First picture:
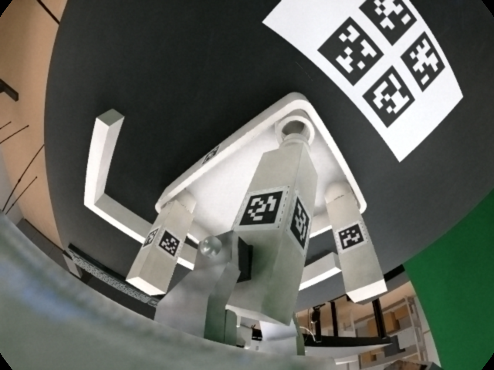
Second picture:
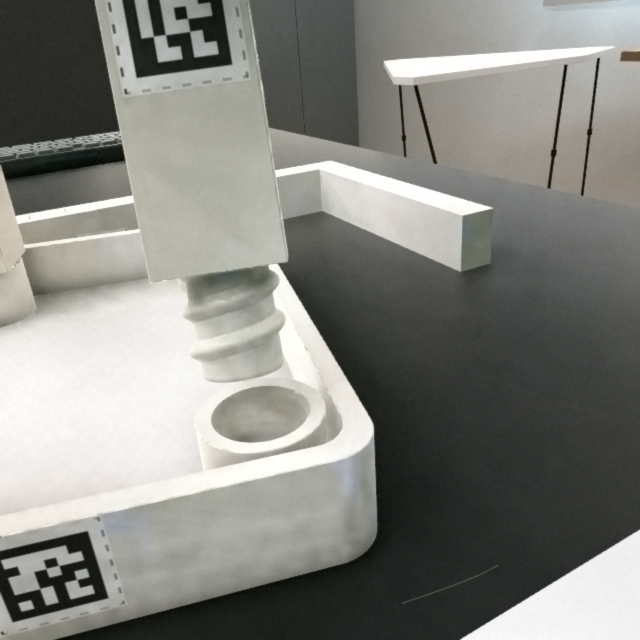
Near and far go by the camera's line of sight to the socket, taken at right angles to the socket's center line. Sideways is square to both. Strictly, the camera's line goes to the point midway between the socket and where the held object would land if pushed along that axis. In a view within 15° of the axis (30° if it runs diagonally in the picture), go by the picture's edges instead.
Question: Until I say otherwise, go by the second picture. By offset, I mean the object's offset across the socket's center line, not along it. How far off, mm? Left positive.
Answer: 2.6 mm
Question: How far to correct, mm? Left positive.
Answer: -2.6 mm
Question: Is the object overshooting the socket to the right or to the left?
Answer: left
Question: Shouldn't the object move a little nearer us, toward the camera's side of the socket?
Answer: Yes
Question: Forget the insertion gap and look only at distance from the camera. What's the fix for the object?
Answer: Move it toward the camera.
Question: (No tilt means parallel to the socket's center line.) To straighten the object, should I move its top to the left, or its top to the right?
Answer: Top to the right
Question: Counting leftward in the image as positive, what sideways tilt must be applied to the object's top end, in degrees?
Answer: -2°
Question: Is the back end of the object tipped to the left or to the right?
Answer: left
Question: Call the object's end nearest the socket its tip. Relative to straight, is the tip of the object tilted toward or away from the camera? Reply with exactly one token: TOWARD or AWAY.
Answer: TOWARD
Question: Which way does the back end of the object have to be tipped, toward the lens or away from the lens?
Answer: Toward the lens
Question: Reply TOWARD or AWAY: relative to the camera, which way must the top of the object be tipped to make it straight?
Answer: TOWARD
